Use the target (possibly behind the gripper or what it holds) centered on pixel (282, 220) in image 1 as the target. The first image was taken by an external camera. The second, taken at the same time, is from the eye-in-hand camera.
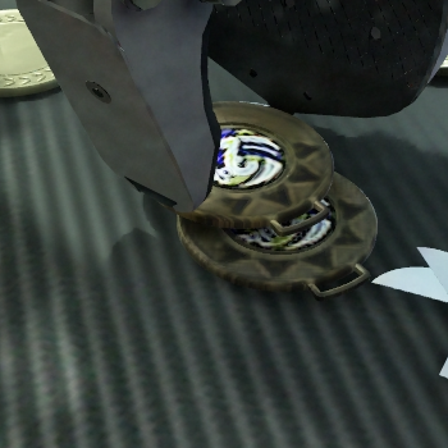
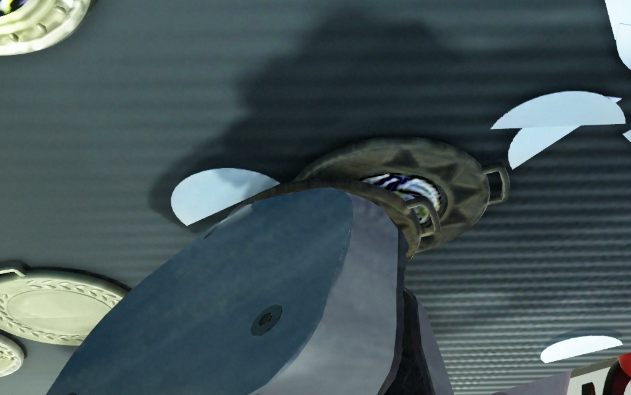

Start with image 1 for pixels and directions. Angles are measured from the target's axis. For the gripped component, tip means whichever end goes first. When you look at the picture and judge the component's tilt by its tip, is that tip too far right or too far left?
The tip is too far left.
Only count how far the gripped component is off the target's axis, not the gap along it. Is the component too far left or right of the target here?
left
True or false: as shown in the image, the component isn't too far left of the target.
False
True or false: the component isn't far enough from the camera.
False
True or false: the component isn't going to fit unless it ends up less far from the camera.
True
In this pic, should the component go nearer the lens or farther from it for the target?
Nearer
